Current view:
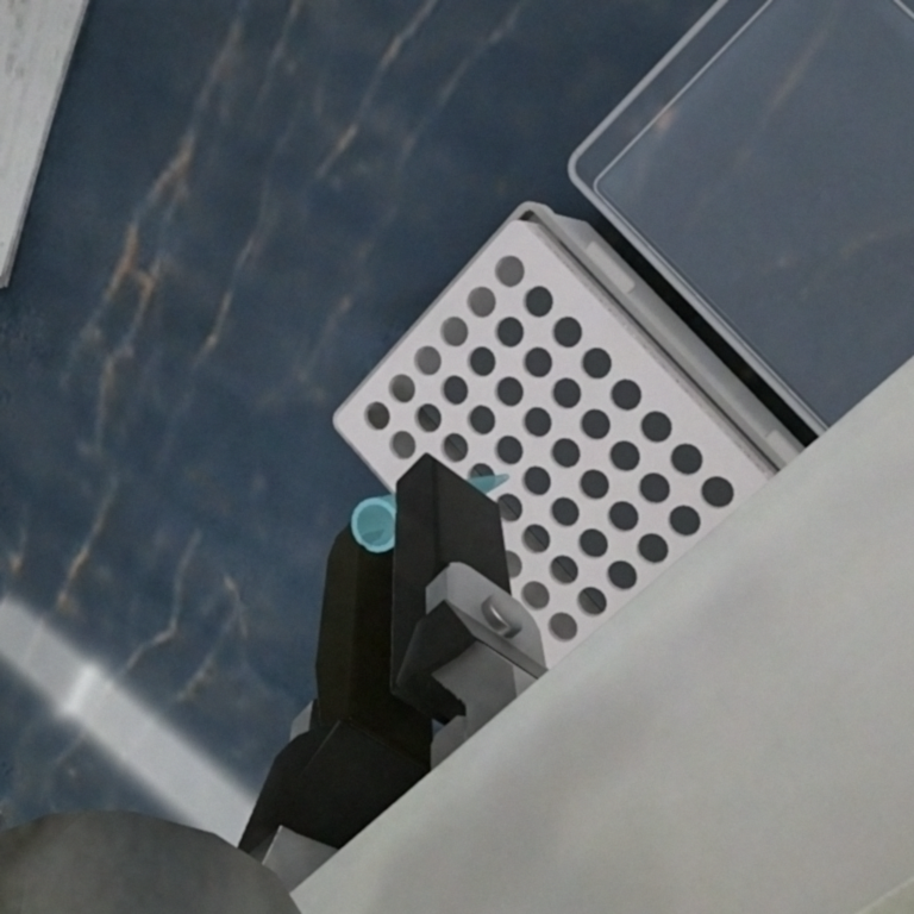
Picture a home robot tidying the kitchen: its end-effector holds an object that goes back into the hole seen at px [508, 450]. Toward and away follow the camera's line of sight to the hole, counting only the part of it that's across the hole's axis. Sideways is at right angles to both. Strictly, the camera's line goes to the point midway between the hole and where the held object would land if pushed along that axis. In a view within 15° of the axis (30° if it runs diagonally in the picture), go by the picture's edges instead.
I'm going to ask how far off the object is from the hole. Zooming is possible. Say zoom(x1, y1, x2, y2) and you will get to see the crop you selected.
zoom(430, 400, 560, 530)
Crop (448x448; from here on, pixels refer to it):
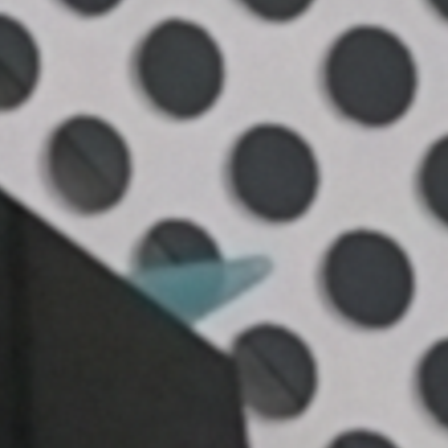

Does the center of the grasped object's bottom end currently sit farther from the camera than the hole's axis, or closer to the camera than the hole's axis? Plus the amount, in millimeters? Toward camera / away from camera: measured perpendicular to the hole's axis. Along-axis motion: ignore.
4.7 mm closer

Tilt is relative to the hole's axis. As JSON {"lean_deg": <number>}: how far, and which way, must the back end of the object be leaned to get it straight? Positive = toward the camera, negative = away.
{"lean_deg": -2}
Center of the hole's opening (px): [269, 174]
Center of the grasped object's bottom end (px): [263, 266]
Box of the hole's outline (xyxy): [221, 122, 319, 226]
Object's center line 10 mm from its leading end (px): [213, 284]
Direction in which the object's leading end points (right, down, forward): [0.37, -0.10, 0.92]
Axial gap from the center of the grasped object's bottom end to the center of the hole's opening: 19.7 mm
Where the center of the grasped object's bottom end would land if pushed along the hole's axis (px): [355, 223]
